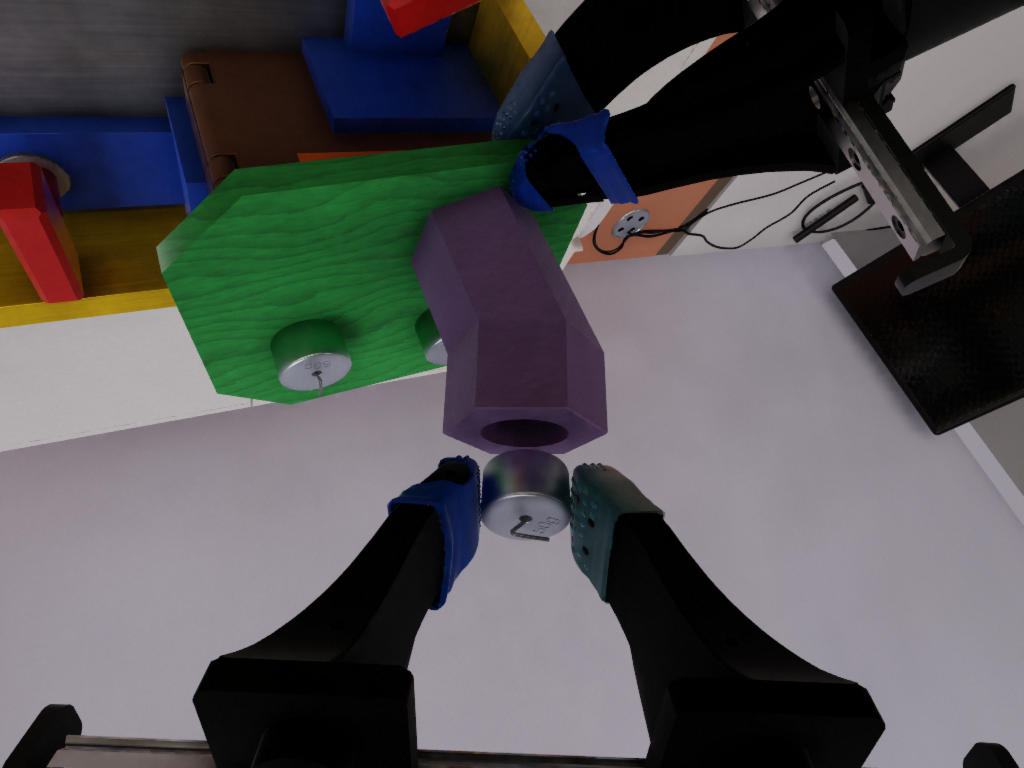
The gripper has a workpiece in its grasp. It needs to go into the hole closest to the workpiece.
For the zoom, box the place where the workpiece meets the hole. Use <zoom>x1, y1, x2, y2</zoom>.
<zoom>390, 330, 620, 560</zoom>
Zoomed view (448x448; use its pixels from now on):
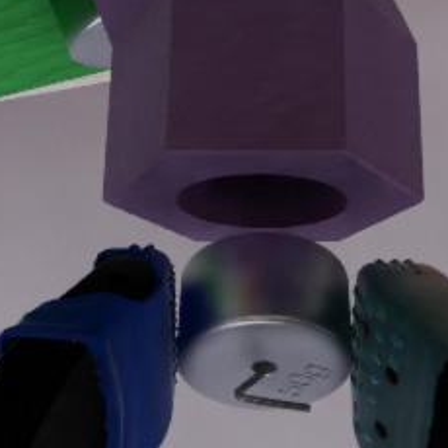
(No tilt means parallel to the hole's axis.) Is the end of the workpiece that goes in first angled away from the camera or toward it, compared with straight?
away
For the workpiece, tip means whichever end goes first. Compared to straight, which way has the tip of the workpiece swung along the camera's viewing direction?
Away from the camera
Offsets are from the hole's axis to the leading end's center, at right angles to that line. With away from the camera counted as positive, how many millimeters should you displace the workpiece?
-4.6 mm
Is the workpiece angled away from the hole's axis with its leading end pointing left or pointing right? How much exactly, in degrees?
0 degrees
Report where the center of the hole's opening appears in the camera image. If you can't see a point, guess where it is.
[261, 202]
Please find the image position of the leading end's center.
[264, 280]
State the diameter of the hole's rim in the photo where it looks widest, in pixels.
172
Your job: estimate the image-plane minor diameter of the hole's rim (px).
54
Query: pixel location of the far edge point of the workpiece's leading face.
[264, 326]
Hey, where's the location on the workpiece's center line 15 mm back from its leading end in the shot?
[264, 369]
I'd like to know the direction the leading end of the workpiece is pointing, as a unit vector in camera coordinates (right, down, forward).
[0.02, -0.72, 0.69]
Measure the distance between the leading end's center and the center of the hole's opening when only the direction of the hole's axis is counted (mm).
10.4
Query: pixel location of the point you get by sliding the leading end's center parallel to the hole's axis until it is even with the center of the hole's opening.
[265, 212]
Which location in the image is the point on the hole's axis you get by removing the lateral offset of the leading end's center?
[261, 271]
